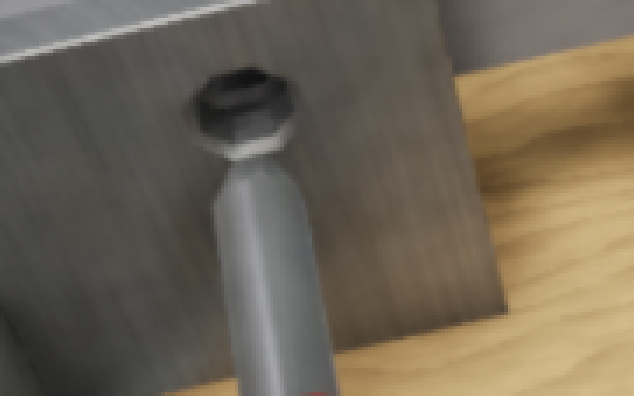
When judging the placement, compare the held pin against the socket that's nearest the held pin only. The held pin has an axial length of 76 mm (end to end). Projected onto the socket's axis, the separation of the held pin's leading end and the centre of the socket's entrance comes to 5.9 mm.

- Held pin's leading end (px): [252, 169]
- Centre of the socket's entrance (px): [244, 113]
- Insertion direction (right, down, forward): [-0.13, -0.71, 0.69]
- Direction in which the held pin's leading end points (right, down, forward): [-0.16, -0.71, 0.68]
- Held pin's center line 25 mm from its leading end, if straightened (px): [278, 378]
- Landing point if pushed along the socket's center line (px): [247, 126]

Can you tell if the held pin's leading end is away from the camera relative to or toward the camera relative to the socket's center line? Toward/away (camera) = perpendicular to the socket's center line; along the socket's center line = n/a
Away

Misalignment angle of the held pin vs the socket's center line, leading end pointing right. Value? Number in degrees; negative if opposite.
-2
